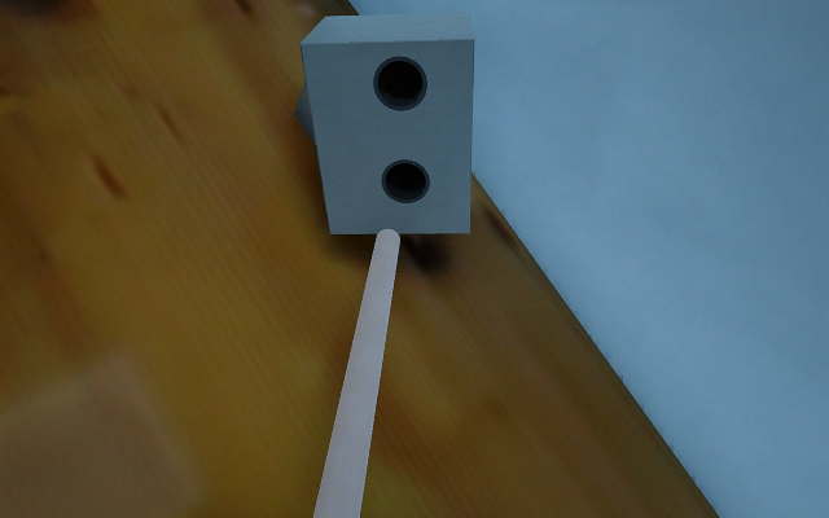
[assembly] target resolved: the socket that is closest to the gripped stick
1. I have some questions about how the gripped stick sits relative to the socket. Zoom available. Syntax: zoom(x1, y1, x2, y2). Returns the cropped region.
zoom(300, 130, 470, 300)
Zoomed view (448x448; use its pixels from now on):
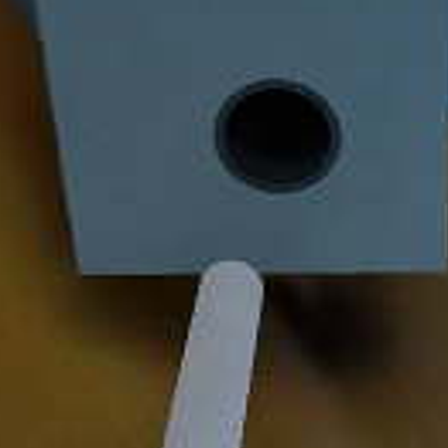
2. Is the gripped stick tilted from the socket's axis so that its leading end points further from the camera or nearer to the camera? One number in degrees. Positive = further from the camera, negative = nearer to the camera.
4
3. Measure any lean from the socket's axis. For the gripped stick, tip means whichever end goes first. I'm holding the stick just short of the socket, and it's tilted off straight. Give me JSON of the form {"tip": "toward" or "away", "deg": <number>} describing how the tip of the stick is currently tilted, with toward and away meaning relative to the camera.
{"tip": "away", "deg": 4}
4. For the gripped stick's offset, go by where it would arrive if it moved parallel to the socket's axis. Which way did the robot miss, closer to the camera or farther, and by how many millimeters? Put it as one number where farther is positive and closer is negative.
+9.4 mm
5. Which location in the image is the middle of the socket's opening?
[277, 137]
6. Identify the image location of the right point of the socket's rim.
[330, 146]
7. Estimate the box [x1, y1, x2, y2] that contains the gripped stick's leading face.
[201, 258, 263, 312]
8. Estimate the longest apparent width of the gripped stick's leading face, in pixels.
63 px
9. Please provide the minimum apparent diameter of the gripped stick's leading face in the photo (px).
53 px
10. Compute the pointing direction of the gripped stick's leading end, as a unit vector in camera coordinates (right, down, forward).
[0.05, -0.53, 0.85]
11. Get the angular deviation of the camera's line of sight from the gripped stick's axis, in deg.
30 deg
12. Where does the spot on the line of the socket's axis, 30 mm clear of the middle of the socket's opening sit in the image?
[258, 267]
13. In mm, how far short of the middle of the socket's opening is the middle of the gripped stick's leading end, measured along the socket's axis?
20.1 mm
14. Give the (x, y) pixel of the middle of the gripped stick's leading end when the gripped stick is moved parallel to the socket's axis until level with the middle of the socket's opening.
[246, 199]
